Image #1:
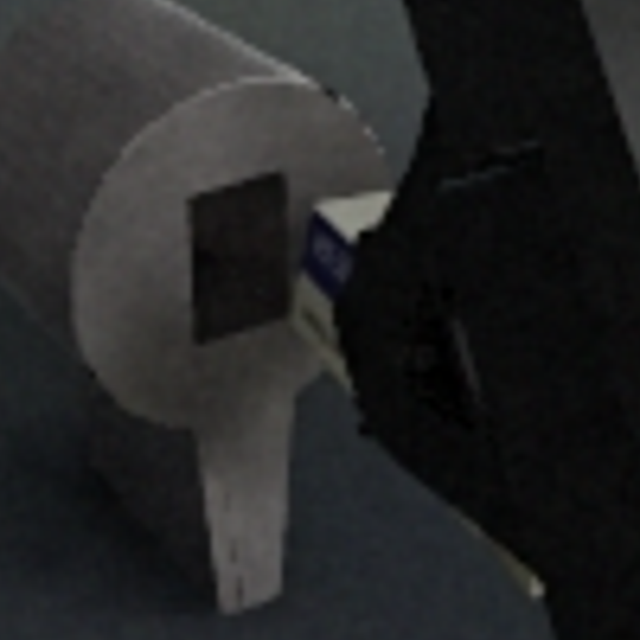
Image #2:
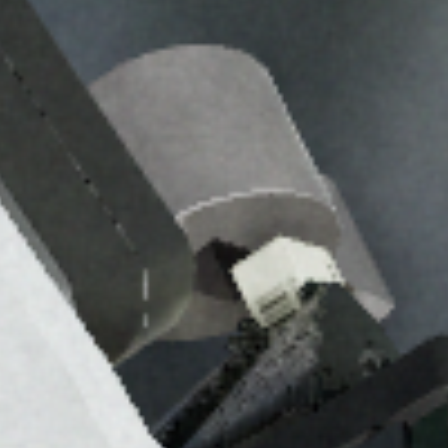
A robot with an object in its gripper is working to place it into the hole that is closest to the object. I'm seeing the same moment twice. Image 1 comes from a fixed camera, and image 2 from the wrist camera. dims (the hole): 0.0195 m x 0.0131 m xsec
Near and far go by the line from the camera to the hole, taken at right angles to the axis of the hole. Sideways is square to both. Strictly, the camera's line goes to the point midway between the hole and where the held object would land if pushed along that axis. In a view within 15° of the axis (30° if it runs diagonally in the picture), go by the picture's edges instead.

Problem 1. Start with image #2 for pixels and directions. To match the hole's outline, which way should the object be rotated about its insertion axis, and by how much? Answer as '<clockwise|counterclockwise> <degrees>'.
counterclockwise 6

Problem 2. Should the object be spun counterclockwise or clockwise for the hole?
Counterclockwise

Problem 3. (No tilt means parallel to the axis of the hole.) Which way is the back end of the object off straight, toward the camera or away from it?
Away from the camera, by 9°.

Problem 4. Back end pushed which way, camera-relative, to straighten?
Toward the camera.

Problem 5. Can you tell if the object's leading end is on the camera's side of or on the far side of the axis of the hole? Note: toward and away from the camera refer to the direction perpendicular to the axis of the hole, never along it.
camera's side

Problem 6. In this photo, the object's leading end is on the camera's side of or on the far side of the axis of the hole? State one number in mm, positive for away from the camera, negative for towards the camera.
-4

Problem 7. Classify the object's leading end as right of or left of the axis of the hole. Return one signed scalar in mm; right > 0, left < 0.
+9

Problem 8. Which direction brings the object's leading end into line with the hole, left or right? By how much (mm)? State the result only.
9 mm left

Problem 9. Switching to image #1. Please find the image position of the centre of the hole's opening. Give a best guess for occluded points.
(239, 258)

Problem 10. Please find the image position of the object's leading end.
(338, 257)

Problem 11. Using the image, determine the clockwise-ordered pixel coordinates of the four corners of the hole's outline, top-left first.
(187, 196), (285, 168), (289, 316), (194, 347)

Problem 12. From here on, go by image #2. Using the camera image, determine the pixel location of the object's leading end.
(279, 258)

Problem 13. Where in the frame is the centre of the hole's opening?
(225, 272)

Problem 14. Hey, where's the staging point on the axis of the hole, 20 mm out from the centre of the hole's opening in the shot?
(263, 367)

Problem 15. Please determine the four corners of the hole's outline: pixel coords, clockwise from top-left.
(161, 281), (214, 238), (286, 263), (235, 303)

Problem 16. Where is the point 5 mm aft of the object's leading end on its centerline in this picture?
(291, 283)

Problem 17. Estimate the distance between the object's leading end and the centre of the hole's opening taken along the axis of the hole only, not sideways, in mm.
4

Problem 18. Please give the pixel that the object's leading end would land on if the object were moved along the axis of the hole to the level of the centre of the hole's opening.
(270, 239)

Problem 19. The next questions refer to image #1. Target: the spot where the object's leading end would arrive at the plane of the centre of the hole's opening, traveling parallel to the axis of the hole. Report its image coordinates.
(316, 241)

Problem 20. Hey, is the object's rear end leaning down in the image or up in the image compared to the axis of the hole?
down

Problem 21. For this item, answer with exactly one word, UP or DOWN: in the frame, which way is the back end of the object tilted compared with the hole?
DOWN
